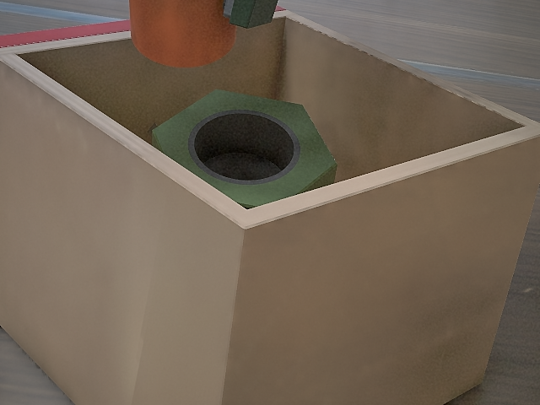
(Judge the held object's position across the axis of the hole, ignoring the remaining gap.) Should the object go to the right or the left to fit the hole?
It should go to the right.
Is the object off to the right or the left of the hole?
It's off to the left.
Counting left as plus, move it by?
-18.1 mm
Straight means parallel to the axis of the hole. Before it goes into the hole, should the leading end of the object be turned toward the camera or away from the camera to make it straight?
toward
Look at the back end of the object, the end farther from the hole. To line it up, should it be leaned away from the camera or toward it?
Away
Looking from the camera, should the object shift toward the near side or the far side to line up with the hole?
Near side
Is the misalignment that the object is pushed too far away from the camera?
Yes
